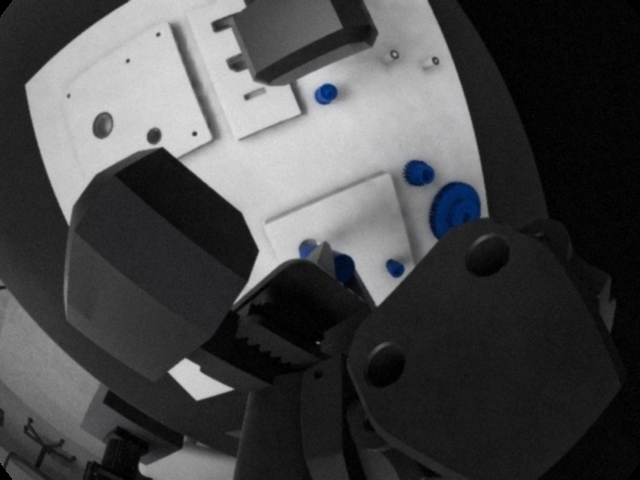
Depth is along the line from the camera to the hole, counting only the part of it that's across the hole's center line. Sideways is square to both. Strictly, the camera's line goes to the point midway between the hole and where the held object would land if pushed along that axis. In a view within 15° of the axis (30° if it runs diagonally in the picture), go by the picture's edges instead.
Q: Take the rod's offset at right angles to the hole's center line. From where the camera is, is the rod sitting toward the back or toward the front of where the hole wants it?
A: front

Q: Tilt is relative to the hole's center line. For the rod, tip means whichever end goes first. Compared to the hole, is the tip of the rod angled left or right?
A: Left.

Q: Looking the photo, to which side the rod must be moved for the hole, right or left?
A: Right

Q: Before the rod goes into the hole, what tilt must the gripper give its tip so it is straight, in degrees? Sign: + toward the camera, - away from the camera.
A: +5°
